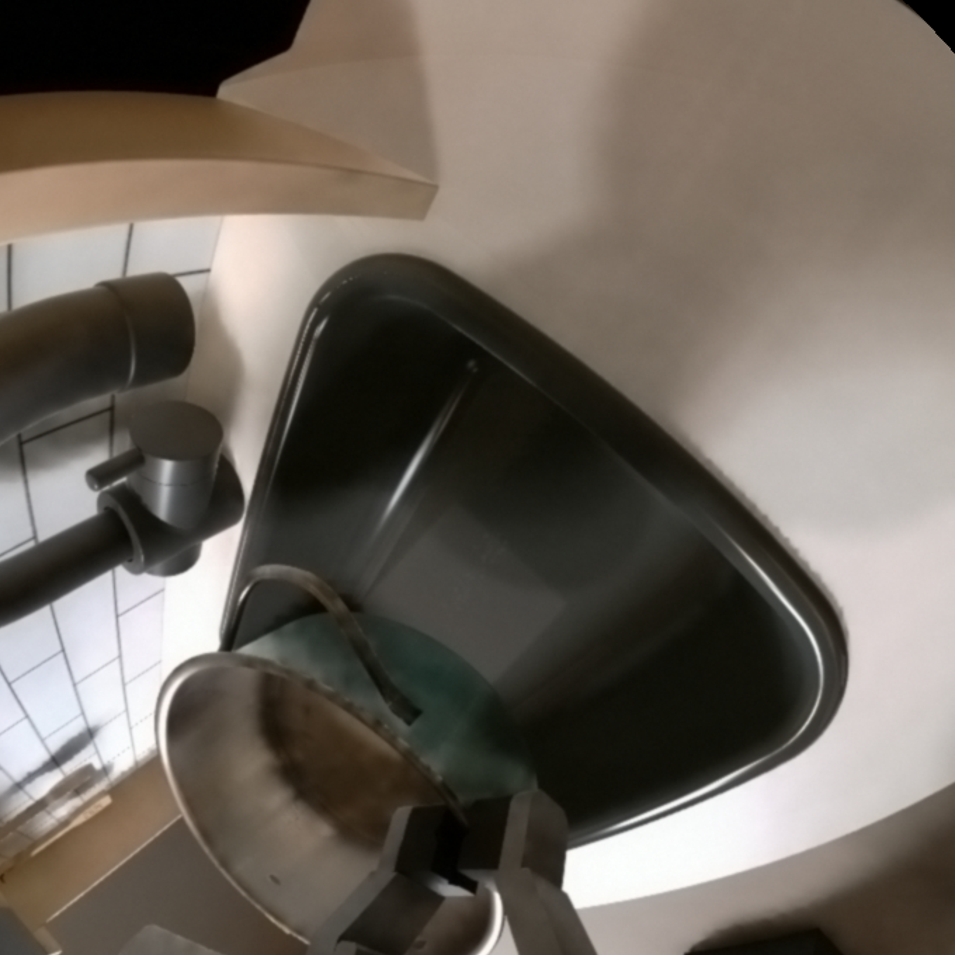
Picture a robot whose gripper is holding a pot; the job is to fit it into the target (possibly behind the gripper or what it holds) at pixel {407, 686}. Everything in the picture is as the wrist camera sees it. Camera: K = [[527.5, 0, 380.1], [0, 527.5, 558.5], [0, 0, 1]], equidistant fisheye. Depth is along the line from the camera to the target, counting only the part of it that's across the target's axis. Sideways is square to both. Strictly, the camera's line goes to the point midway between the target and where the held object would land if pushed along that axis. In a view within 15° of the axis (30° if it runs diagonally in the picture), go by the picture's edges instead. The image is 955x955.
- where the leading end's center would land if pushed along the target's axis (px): (419, 718)
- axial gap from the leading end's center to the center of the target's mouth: 18 mm
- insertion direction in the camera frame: [0.60, -0.44, 0.66]
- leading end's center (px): (389, 750)
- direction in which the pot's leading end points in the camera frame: [0.51, -0.27, 0.82]
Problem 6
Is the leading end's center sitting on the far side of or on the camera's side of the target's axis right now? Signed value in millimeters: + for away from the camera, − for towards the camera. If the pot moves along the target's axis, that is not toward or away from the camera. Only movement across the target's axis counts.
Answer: +10
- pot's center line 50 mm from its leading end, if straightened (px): (290, 852)
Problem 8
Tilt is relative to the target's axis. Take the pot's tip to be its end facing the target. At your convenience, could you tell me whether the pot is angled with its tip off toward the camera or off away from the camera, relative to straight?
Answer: Away
